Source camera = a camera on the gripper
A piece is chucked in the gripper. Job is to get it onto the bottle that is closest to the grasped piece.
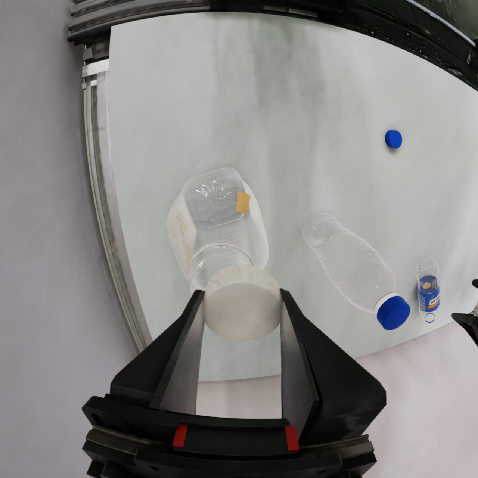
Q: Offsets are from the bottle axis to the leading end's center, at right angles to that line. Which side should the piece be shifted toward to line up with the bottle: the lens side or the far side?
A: the lens side

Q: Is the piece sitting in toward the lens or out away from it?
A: out

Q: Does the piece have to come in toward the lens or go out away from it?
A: in

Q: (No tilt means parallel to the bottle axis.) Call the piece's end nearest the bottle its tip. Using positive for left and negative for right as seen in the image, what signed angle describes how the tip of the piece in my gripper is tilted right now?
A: -7°

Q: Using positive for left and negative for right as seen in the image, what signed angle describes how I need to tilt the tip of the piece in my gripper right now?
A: 7°

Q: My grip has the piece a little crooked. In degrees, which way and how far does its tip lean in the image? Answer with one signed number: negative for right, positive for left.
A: -7°

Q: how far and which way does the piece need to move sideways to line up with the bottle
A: 10.8 mm left

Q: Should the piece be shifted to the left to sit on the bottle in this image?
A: Yes

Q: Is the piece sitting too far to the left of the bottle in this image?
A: No
